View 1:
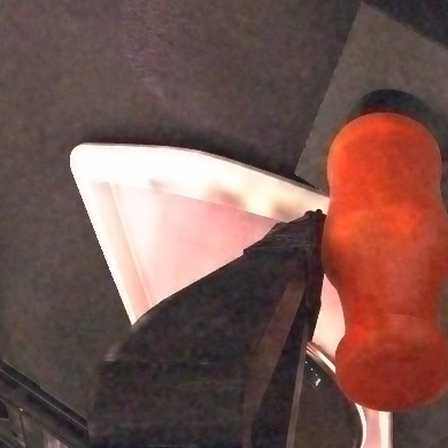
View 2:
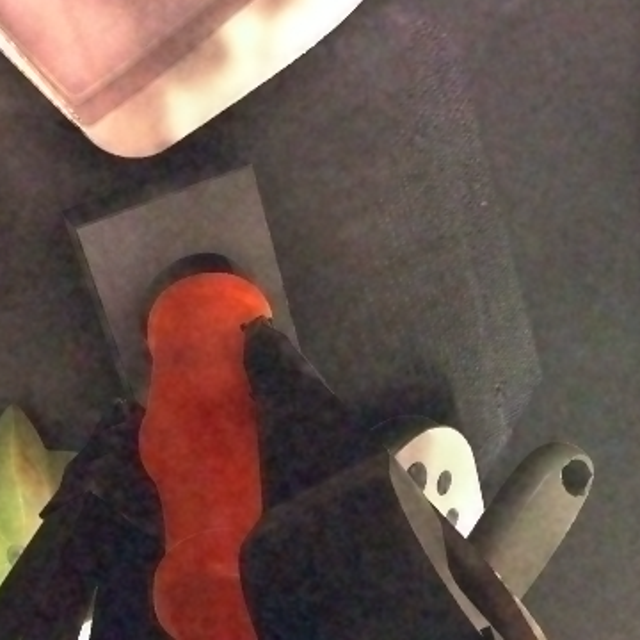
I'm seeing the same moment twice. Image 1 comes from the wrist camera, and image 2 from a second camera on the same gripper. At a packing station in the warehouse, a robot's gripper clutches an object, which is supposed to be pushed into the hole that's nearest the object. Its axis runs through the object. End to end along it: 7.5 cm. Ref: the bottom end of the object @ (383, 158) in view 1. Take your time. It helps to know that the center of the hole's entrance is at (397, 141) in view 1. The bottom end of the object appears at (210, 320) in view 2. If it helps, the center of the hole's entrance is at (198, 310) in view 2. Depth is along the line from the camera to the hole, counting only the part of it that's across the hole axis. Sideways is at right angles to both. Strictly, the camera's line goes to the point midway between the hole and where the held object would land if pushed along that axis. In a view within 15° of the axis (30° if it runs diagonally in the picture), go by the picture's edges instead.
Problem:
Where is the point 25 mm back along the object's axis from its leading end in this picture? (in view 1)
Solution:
(387, 213)

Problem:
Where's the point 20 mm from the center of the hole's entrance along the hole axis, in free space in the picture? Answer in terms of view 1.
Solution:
(369, 177)

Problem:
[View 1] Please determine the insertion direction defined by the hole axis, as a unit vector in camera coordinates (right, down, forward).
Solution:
[0.44, -0.57, 0.69]

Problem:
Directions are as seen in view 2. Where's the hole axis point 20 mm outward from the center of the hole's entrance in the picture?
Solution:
(226, 338)

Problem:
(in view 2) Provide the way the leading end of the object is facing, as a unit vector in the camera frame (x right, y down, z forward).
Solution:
[-0.05, -0.45, 0.89]

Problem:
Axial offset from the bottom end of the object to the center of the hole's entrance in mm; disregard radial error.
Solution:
9.1 mm

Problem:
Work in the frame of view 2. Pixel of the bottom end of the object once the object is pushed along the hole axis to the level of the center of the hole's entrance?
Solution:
(198, 308)

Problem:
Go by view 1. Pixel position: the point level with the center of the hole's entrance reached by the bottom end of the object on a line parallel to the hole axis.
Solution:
(395, 142)

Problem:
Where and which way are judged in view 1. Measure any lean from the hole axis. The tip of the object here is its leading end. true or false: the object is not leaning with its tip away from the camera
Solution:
false

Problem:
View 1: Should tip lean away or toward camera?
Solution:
toward

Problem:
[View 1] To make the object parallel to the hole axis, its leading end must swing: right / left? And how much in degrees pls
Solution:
19.9 deg right

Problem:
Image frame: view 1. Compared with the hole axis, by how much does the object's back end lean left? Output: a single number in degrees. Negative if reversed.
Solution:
-19.9
